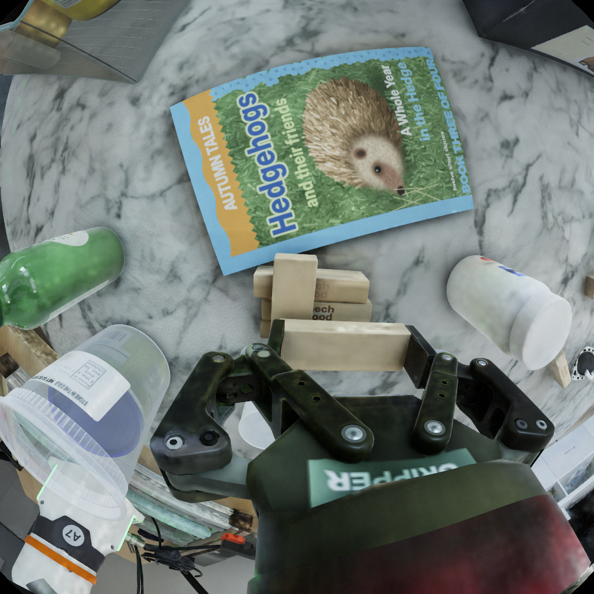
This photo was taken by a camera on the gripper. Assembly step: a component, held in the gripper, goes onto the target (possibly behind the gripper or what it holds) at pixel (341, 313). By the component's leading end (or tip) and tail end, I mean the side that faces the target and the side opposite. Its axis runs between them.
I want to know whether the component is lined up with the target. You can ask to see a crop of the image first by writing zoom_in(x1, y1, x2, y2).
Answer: zoom_in(220, 220, 440, 440)
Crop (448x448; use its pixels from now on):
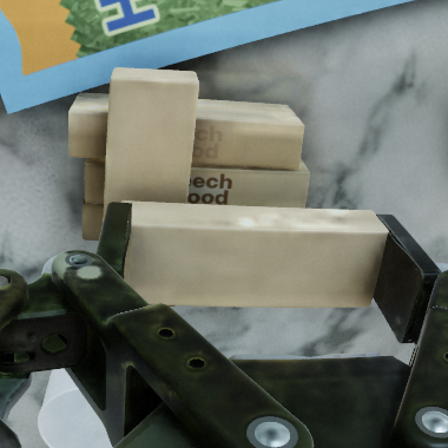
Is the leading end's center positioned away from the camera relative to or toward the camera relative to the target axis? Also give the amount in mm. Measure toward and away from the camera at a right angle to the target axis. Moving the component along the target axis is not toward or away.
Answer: Away, 6 mm
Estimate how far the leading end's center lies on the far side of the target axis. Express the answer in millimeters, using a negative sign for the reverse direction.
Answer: 6
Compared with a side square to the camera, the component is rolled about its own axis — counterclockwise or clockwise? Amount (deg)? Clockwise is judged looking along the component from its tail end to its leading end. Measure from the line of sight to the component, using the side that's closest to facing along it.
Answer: Clockwise, 21 deg
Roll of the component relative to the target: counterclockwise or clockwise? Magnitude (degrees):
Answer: 0 deg
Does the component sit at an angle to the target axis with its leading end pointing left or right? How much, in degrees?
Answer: 0 deg
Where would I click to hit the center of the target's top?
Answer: (247, 190)
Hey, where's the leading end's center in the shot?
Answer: (246, 244)
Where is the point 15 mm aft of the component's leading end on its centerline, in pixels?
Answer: (253, 269)
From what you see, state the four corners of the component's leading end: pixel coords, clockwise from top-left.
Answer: (120, 199), (373, 209), (357, 281), (118, 275)
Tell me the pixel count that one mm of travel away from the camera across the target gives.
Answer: 2.8
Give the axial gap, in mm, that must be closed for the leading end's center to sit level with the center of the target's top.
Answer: 23 mm
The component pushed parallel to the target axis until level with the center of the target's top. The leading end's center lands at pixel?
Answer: (236, 210)
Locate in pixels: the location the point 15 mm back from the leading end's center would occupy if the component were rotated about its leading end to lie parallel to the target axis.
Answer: (254, 270)
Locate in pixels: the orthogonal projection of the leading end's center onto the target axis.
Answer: (258, 222)
